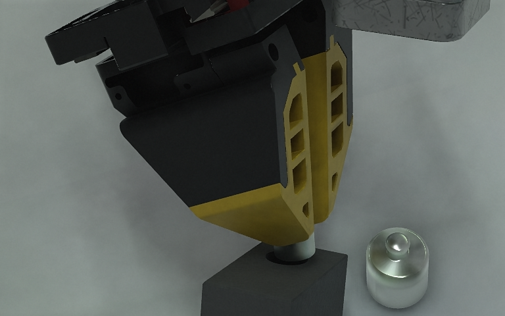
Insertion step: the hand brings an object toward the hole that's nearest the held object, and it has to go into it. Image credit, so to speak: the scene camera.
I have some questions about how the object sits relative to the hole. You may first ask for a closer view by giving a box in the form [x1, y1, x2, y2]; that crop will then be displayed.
[250, 200, 350, 300]
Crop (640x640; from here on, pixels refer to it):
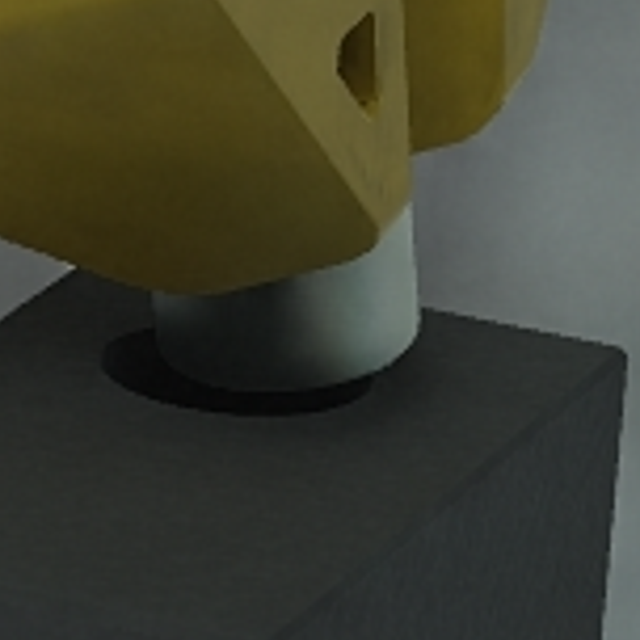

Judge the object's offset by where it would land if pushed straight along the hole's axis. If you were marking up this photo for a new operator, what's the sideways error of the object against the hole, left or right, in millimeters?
Right, 2.8 mm

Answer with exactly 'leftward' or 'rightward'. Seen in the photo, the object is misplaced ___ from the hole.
rightward

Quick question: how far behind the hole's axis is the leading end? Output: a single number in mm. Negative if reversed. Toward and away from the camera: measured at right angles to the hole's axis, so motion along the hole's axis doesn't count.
-0.7

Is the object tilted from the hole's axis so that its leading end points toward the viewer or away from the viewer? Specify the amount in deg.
5 degrees away

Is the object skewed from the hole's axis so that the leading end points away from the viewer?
Yes

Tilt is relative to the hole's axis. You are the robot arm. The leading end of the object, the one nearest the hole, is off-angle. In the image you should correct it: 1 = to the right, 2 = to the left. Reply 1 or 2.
2
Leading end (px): (289, 342)
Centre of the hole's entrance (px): (236, 368)
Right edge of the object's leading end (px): (420, 334)
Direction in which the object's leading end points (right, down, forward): [0.09, 0.94, 0.34]
